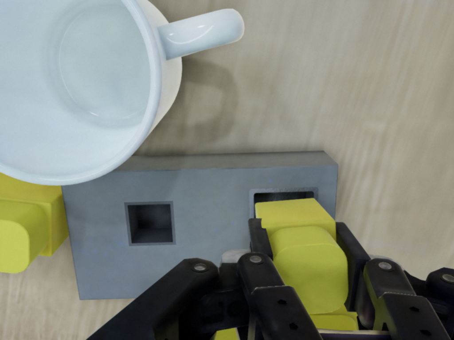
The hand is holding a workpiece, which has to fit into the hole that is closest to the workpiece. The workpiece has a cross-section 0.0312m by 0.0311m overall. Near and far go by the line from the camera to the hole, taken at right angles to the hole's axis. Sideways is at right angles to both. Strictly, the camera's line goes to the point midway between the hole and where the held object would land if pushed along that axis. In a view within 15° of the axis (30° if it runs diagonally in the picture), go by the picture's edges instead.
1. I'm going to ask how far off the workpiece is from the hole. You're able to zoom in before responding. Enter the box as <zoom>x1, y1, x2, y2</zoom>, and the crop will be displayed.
<zoom>190, 130, 370, 310</zoom>
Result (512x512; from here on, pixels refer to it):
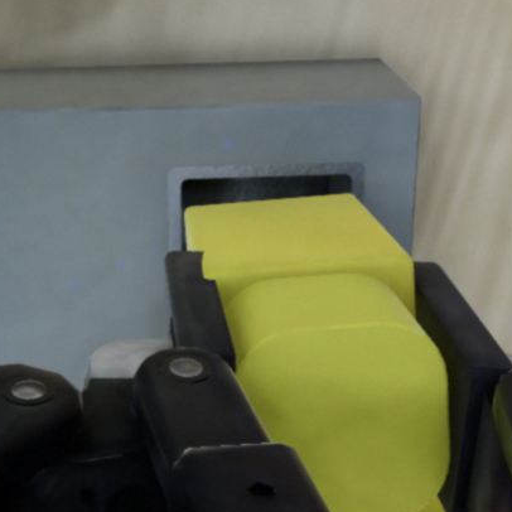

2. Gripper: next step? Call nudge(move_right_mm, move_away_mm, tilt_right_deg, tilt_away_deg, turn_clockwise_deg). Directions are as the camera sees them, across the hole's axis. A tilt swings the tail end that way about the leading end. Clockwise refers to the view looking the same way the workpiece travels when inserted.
nudge(0.1, -0.6, -2, 7, 3)

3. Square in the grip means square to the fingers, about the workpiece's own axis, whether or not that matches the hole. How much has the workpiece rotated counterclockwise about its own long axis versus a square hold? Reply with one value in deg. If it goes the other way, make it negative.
7

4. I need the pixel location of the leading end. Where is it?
x=274, y=281

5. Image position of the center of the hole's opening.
x=265, y=255

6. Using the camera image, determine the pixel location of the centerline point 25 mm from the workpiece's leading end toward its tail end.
x=298, y=331

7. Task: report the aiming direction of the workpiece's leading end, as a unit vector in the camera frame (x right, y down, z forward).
[0.00, -0.17, 0.99]

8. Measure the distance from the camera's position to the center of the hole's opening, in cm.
21.2 cm

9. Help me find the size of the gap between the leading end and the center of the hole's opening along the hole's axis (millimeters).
10.2

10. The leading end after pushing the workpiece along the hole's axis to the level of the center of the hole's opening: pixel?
x=265, y=258
